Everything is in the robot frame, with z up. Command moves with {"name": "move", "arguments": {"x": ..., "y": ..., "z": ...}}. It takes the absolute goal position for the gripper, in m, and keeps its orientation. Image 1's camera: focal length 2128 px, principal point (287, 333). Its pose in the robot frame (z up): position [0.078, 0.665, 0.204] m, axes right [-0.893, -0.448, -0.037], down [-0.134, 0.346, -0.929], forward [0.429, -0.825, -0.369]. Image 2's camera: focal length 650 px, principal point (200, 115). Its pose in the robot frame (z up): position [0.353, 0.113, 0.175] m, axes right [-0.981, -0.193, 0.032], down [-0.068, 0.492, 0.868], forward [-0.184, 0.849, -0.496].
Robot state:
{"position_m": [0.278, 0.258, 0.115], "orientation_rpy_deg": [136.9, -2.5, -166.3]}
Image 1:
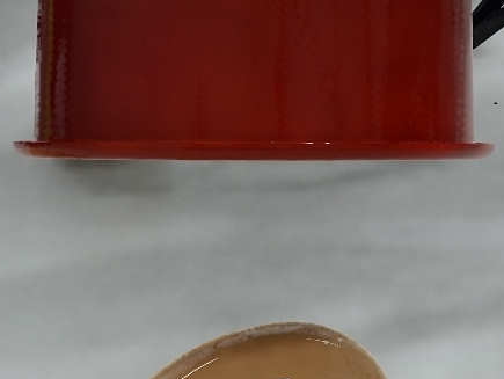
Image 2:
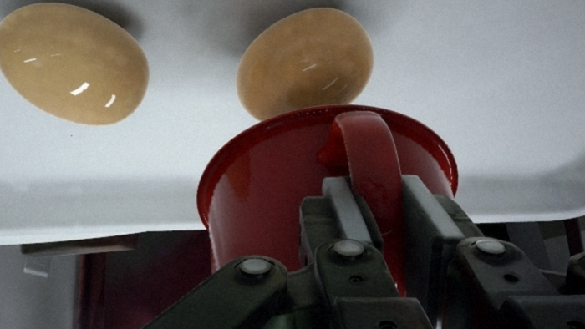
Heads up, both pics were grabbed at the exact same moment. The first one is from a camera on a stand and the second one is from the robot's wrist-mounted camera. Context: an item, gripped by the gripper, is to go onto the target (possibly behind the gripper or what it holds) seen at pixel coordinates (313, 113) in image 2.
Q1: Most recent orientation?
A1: [136.9, -2.5, -166.3]

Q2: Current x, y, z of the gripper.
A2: [0.278, 0.258, 0.115]

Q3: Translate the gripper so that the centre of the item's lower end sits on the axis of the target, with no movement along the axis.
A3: {"name": "move", "arguments": {"x": 0.276, "y": 0.262, "z": 0.115}}
